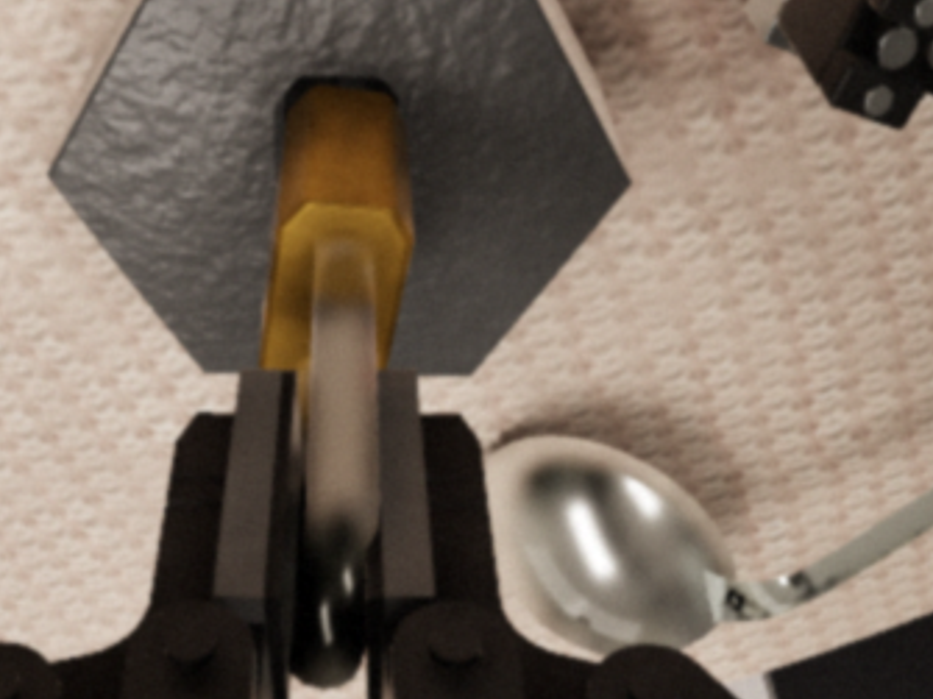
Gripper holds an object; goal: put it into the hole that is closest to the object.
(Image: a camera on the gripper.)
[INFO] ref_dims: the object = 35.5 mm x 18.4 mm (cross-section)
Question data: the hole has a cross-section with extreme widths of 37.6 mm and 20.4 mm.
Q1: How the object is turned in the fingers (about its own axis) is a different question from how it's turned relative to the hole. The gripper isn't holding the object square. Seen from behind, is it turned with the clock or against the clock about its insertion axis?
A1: It's turned with the clock.
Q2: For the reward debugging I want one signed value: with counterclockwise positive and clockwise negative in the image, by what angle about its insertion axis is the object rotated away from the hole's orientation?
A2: -8°
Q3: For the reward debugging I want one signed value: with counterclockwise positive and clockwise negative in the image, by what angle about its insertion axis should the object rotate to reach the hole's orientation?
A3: 8°
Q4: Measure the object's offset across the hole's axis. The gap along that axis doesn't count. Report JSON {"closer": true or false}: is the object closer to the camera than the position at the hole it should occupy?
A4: {"closer": true}
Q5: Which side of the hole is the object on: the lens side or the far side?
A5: the lens side
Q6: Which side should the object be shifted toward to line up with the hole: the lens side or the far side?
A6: the far side
